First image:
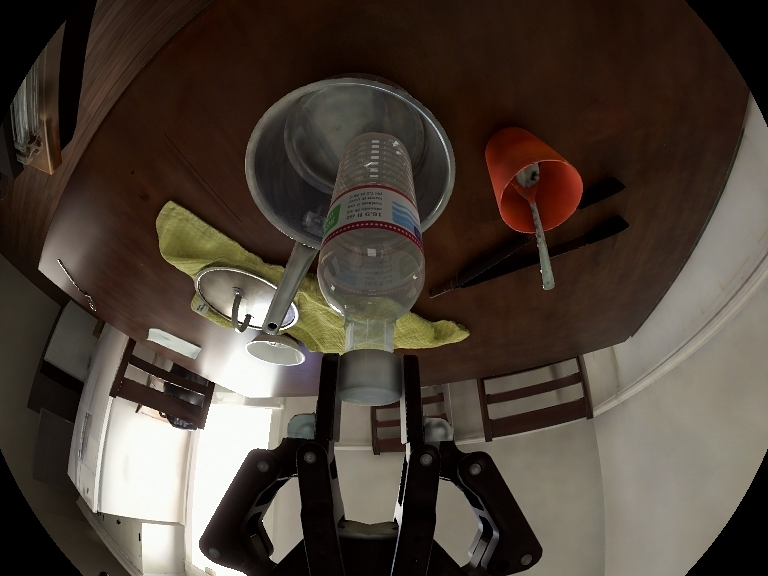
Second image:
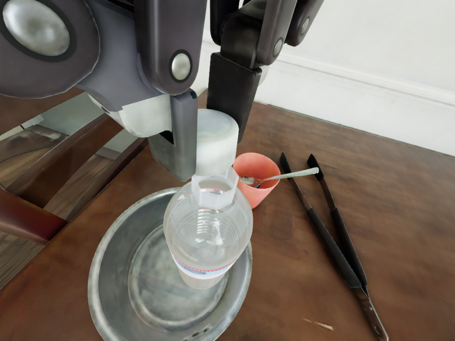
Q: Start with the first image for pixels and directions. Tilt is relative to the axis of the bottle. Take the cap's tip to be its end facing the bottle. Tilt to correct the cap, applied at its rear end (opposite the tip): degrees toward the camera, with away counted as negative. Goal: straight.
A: -5°

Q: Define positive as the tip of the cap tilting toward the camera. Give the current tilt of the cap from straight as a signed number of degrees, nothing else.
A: -5

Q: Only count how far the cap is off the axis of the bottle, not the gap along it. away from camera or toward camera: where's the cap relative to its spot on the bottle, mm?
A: toward camera, 9.0 mm
